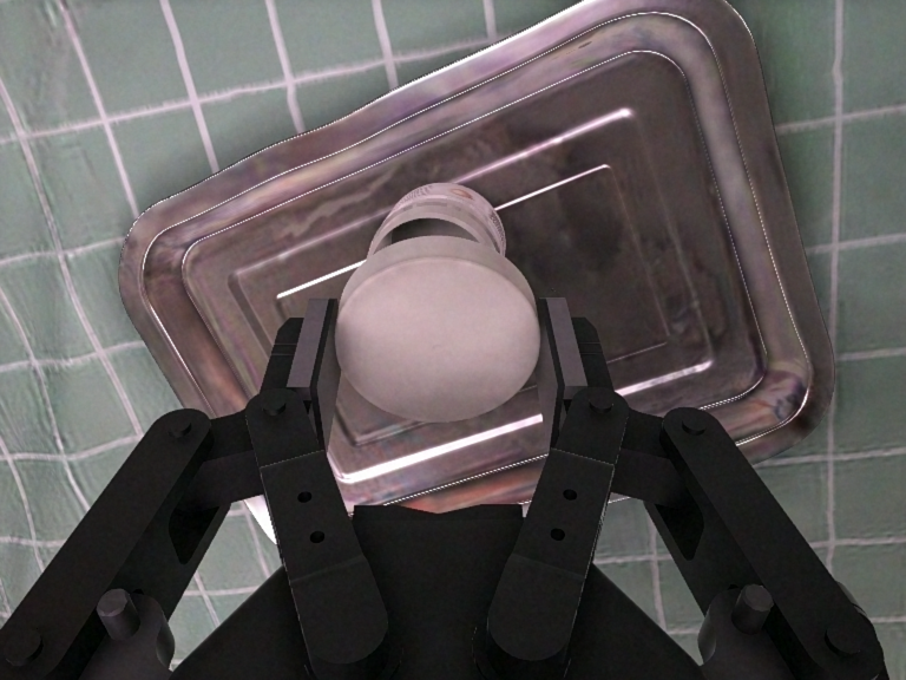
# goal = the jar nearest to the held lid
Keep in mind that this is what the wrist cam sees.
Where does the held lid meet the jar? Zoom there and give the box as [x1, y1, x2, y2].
[320, 160, 720, 560]
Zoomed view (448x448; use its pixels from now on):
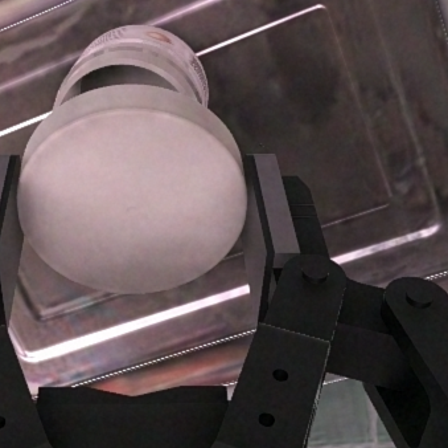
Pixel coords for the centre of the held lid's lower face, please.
(132, 181)
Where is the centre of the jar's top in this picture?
(124, 132)
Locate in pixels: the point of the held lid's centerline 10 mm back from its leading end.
(132, 207)
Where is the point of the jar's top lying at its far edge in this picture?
(101, 198)
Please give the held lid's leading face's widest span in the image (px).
222
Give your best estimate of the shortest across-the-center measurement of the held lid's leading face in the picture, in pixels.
180
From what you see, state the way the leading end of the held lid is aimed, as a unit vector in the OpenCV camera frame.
[-0.01, -0.60, 0.80]
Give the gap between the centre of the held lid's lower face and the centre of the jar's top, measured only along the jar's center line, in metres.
0.0526
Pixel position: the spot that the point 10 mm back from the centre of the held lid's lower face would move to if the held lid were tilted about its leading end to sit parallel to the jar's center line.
(127, 198)
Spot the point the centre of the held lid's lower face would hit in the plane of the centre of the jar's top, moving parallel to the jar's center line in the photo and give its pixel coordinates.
(153, 114)
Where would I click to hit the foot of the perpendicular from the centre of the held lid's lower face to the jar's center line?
(97, 203)
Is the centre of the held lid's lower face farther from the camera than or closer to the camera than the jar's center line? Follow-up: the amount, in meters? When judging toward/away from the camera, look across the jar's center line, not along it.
0.0085 m closer
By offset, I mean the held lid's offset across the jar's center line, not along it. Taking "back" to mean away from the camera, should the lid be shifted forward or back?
back
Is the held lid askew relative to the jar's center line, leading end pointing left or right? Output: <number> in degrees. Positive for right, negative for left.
-10
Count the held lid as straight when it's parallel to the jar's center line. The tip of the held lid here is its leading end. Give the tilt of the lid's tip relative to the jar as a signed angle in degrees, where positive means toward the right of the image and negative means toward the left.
-10°
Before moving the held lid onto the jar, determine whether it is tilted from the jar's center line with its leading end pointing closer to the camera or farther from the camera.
closer
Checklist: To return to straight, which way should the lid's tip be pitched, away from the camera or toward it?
The tip should be pitched 11° away from the camera.
